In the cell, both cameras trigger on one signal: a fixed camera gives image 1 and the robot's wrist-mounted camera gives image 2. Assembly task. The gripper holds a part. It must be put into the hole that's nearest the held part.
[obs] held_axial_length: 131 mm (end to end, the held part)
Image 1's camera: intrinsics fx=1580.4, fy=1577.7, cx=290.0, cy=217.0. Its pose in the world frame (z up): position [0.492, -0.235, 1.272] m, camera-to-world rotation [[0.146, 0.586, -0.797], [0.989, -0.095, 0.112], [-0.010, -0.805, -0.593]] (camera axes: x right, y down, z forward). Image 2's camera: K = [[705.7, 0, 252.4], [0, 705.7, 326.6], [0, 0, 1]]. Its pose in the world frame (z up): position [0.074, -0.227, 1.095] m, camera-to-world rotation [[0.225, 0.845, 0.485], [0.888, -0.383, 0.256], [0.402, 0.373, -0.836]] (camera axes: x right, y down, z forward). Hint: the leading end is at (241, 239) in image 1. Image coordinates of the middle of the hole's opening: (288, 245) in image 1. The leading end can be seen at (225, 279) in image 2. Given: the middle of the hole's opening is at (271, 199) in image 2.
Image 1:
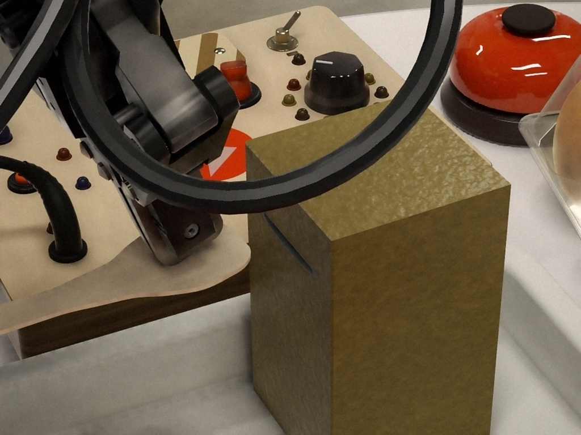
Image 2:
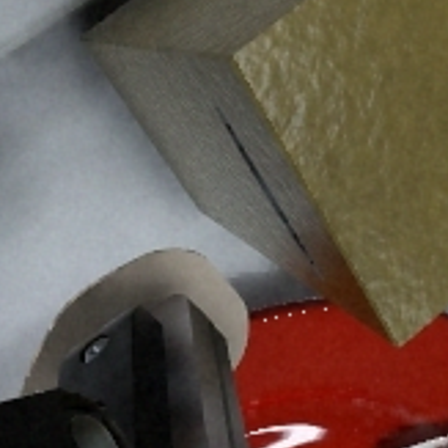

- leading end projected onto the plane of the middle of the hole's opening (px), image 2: (299, 219)
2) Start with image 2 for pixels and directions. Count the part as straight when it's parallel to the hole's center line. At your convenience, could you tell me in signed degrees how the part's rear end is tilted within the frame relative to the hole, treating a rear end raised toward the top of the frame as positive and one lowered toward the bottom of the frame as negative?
-4°
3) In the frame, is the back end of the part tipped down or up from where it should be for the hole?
down
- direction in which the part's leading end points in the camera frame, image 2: [0.72, -0.69, 0.09]
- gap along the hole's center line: 16 mm
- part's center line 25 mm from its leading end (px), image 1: (164, 263)
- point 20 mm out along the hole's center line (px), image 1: (227, 264)
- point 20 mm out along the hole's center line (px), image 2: (184, 268)
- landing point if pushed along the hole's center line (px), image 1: (290, 224)
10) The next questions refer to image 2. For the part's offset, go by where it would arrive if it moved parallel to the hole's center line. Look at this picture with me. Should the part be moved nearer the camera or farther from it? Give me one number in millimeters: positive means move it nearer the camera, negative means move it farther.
-7 mm
